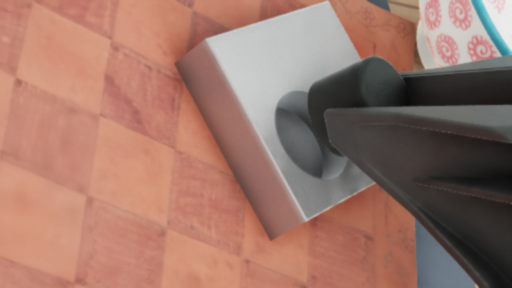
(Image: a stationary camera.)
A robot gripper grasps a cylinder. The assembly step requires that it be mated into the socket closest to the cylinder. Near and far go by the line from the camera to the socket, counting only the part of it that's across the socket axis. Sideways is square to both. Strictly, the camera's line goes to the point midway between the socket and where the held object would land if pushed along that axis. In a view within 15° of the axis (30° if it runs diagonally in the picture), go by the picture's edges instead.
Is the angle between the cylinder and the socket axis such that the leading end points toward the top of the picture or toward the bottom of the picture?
Up
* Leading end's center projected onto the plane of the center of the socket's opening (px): (325, 123)
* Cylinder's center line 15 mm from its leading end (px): (367, 103)
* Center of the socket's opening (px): (312, 134)
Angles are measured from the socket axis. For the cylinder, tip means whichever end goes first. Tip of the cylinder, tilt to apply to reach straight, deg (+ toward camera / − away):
-6°
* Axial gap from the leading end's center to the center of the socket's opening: 4.0 mm
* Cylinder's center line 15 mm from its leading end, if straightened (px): (362, 100)
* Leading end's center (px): (333, 118)
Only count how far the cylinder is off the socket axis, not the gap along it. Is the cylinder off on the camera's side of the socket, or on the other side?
the other side
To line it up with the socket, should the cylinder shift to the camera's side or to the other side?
the camera's side
